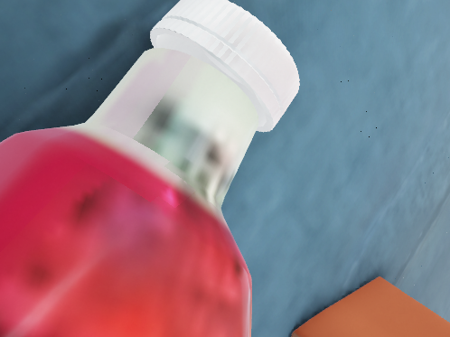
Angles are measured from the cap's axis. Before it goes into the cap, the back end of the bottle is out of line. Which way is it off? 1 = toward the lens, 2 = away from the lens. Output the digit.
1
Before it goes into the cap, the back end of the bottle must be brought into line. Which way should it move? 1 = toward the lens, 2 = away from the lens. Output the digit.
2
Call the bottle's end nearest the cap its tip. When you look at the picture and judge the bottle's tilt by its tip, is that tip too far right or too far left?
The tip is too far left.
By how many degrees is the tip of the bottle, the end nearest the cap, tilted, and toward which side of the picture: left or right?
6.9° to the left
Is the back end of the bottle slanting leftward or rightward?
It slants rightward.
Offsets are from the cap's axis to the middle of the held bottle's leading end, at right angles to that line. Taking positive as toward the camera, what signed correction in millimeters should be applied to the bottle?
-2.2 mm
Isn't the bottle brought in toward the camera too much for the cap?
Yes
